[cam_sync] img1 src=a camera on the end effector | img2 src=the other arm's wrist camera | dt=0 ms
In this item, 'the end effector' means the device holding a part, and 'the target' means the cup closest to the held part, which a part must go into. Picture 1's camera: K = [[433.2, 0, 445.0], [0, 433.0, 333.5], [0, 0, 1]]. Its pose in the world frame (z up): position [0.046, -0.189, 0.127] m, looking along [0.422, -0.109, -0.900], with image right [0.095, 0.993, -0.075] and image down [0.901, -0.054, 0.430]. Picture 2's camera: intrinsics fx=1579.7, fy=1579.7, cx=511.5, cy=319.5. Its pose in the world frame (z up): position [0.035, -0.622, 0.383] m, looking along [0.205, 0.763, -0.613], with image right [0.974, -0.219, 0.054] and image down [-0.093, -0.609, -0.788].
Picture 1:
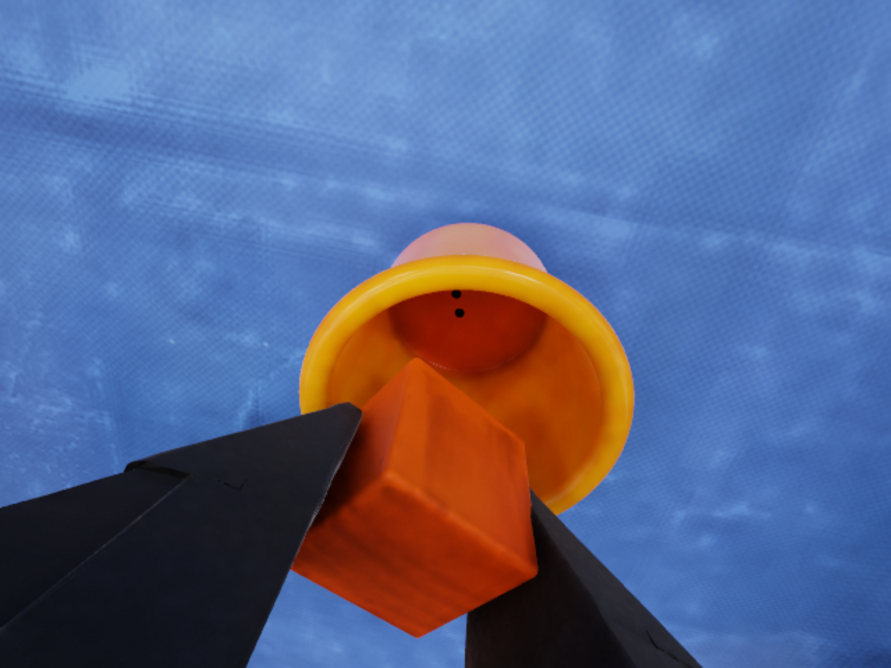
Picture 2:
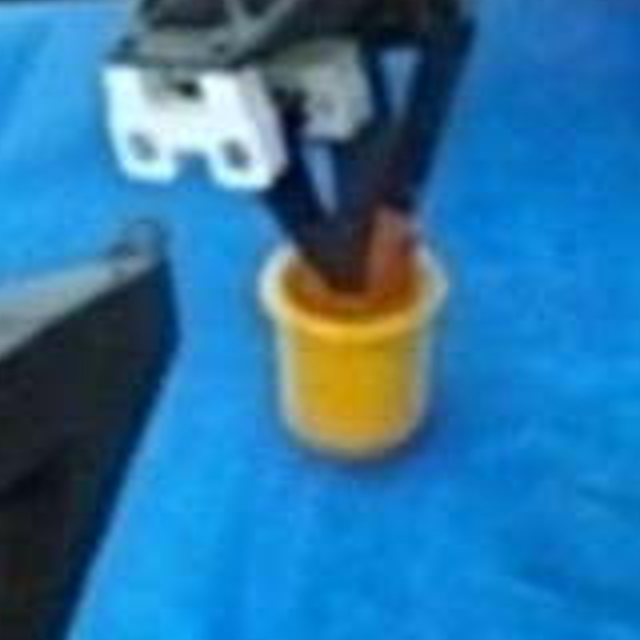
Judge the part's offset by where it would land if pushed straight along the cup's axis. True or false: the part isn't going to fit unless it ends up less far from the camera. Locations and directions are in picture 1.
True
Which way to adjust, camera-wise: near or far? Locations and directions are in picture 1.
Near.
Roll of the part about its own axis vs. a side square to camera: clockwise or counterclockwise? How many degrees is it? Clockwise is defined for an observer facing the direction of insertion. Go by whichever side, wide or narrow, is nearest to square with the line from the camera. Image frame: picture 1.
34° clockwise
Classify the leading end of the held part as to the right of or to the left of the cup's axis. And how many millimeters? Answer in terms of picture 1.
6.5 mm left
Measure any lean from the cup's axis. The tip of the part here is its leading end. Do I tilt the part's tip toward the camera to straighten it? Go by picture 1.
No.
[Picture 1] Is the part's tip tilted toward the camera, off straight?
Yes.
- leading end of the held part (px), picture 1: (426, 436)
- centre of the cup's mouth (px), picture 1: (464, 422)
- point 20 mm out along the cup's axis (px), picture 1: (459, 511)
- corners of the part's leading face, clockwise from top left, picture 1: (330, 434), (416, 353), (525, 438), (434, 503)
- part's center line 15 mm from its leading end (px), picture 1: (415, 505)
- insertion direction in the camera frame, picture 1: [0.08, -0.43, 0.90]
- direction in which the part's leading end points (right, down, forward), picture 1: [0.07, -0.49, 0.87]
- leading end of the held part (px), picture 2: (363, 288)
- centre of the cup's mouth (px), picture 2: (354, 280)
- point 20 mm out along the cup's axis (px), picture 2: (353, 231)
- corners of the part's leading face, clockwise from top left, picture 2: (309, 289), (358, 257), (415, 287), (367, 321)
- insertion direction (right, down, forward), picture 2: [-0.05, 0.79, 0.61]
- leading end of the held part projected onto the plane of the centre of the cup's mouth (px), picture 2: (363, 291)
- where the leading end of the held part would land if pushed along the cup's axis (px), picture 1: (427, 432)
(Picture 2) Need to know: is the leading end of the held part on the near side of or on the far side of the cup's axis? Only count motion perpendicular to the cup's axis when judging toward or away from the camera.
near side
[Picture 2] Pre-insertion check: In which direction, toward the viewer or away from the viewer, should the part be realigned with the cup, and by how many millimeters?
Away from the viewer, 6.6 mm
